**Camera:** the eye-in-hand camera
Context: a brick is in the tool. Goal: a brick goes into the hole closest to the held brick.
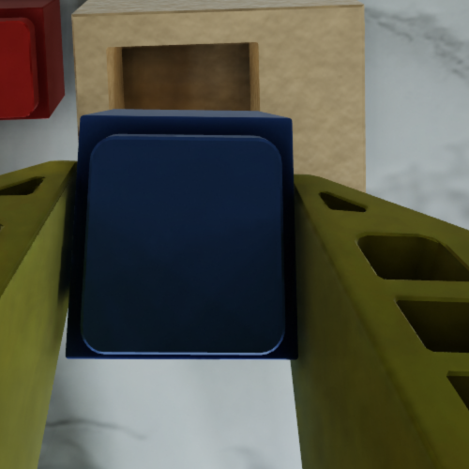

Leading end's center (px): (184, 188)
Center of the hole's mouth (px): (184, 118)
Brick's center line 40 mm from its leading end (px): (184, 235)
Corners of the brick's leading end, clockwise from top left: (112, 108), (259, 110), (261, 273), (104, 272)
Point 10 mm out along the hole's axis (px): (184, 135)
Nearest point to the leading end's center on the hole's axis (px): (182, 157)
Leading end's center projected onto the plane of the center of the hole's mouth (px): (186, 145)

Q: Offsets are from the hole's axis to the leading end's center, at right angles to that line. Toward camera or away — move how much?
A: 6.8 mm toward the camera.

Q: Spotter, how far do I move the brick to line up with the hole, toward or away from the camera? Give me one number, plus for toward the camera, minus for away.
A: +6.8 mm

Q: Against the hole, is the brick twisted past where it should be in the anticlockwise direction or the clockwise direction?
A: clockwise

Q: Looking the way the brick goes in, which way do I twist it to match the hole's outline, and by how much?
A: Counterclockwise, 3°

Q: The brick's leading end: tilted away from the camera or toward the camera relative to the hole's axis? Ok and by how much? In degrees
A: Away, 19°
